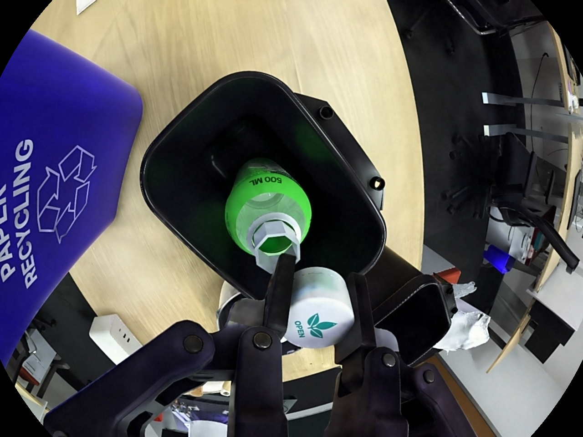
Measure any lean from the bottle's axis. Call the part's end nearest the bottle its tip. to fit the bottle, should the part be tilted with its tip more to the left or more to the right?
left

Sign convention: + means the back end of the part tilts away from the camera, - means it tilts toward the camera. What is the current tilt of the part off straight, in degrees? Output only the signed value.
-4

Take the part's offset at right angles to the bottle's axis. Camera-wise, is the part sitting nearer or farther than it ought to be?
farther

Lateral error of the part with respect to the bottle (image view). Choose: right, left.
Right
